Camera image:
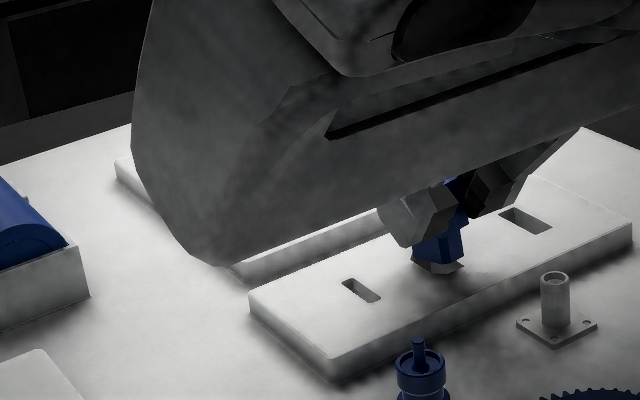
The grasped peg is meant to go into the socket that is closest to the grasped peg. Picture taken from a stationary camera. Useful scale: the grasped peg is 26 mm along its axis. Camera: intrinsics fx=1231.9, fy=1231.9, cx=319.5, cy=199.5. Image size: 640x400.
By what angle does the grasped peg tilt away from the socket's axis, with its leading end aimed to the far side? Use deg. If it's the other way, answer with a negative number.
-7

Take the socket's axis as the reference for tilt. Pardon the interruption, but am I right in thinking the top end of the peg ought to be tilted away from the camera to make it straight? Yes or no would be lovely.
No

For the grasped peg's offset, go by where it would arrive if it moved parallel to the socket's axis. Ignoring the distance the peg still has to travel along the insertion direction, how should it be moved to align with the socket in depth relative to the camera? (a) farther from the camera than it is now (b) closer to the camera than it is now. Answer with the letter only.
a

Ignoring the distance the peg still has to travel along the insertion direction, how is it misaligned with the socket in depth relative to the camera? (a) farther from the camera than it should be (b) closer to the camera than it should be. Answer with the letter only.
b

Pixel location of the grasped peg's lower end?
(436, 256)

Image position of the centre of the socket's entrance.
(433, 260)

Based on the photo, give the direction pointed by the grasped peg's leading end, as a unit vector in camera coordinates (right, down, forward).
[0.18, 0.92, 0.34]

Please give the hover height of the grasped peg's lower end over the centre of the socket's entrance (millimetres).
3 mm

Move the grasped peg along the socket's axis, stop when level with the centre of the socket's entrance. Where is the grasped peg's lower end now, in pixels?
(437, 263)
